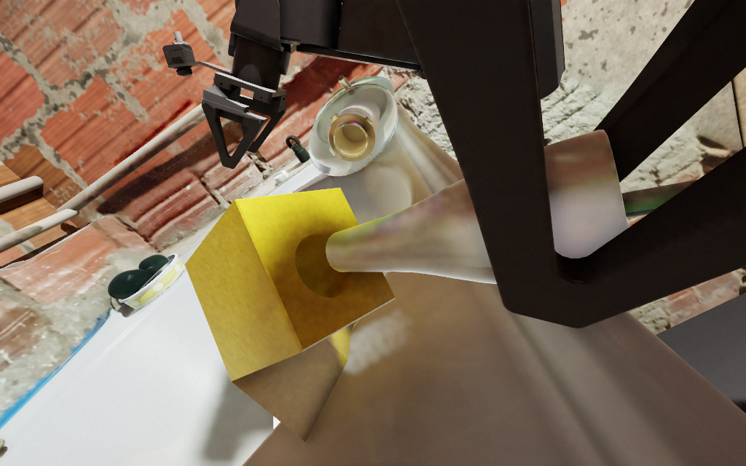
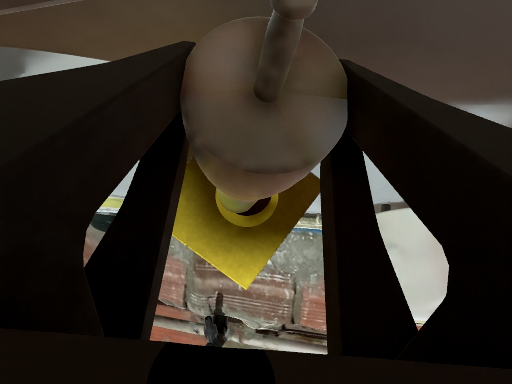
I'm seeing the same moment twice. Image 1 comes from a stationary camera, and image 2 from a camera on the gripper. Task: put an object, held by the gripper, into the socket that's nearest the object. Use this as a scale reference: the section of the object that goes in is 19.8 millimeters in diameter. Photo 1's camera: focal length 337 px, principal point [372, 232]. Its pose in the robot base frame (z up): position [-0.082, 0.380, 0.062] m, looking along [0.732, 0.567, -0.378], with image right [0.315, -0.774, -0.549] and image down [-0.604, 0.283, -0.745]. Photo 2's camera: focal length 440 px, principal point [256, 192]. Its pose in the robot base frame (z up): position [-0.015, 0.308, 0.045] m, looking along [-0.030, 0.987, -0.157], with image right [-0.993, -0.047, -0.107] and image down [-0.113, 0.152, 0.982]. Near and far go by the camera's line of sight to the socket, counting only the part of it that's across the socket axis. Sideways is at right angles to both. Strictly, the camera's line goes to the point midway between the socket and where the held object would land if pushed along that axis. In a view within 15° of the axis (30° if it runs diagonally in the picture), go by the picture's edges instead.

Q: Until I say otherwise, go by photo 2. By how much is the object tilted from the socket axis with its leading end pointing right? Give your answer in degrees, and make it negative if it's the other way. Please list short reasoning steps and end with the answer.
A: Leading end at [237, 195]
50 mm back along its center line: [254, 134]
If it were straight, that would be at [232, 211]
The difference has a component of 22.1 px right
At about 4.78 px/mm, that's 22.1 / 4.78 = 4.6 mm
Its back end leans asin(4.6 / 50) = 5° that way, so its leading end points left
Answer: -5
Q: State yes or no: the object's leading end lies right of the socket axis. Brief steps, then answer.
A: Leading end at [237, 195], socket at [246, 195]
Gap along the axis ≈ 4.5 mm
Pushed straight in, it lands at [237, 194]
Its miss has a component of 9.6 px left
Scale that way ≈ 3.02 px/mm
Offset = 9.6 / 3.02 = 3.2 mm
Answer: No
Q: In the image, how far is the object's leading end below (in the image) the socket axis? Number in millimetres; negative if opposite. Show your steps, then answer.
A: Leading end at [237, 195], socket at [246, 195]
Gap along the axis ≈ 4.5 mm
Pushed straight in, it lands at [237, 194]
Its miss has a component of 1.4 px up in the image
Scale that way ≈ 3.02 px/mm
Offset = 1.4 / 3.02 = 0.5 mm
Answer: -0.5
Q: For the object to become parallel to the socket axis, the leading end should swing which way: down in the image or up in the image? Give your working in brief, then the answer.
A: Leading end at [237, 195]
50 mm back along its center line: [254, 134]
If it were straight, that would be at [232, 211]
The difference has a component of 76.5 px up in the image
At about 4.79 px/mm, that's 76.5 / 4.79 = 16.0 mm
Its back end leans asin(16.0 / 50) = 19° that way, so its leading end points down in the image
Answer: Up
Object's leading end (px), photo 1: [338, 252]
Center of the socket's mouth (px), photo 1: [325, 264]
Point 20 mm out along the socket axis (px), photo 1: [367, 236]
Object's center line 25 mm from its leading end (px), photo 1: [411, 240]
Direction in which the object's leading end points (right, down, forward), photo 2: [-0.11, 0.26, 0.96]
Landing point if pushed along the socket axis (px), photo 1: [330, 258]
